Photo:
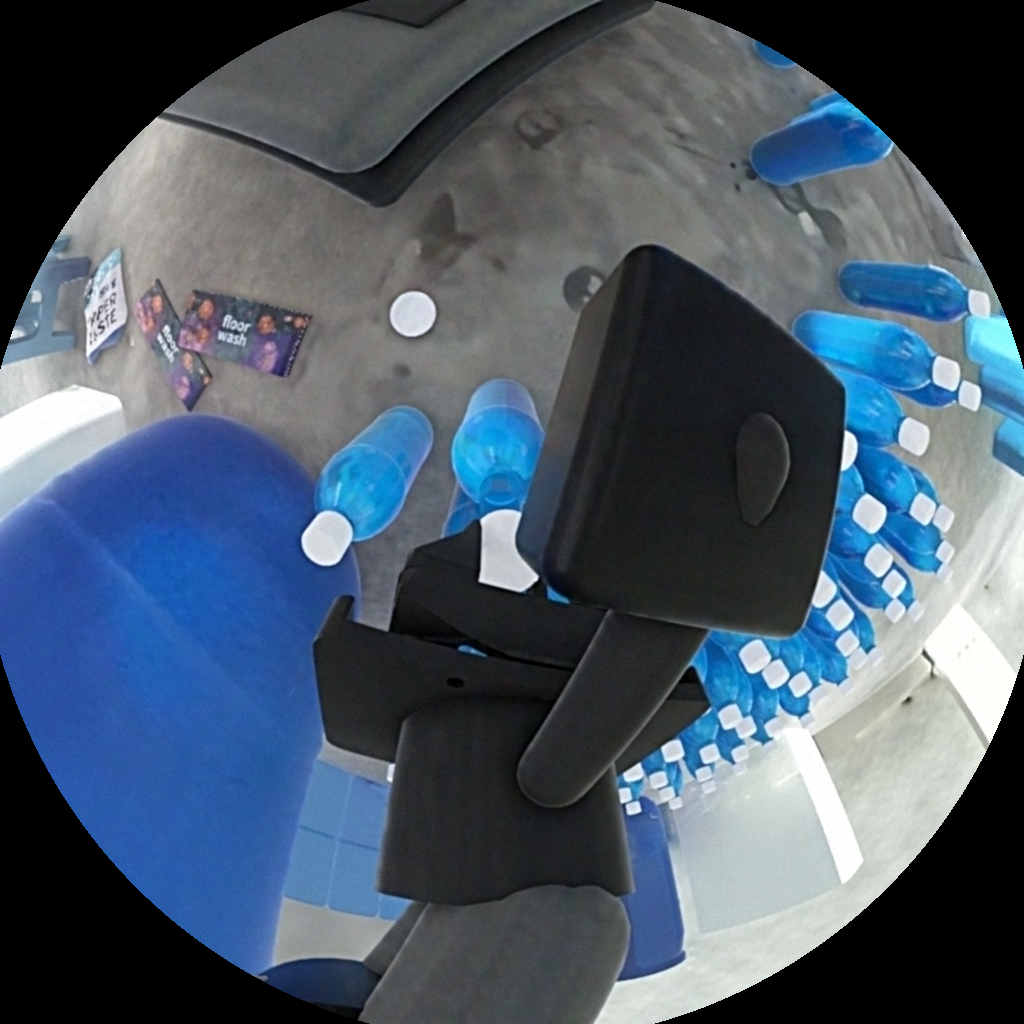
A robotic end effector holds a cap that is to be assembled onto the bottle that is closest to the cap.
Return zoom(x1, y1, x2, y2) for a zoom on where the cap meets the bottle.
zoom(400, 410, 570, 580)
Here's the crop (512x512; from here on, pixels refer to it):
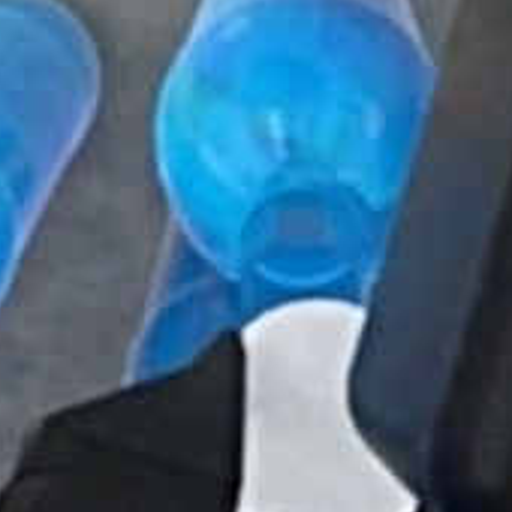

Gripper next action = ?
Move the cap 3 mm left and 6 mm farther from the camera. Then push it straight on.

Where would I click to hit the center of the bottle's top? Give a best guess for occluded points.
[301, 293]

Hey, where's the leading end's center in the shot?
[320, 385]

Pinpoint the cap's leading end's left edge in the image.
[222, 384]

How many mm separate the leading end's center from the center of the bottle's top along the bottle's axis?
41 mm

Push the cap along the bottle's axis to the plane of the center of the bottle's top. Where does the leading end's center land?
[318, 266]

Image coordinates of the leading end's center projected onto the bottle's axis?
[300, 415]

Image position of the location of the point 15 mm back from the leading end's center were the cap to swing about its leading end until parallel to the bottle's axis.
[321, 441]
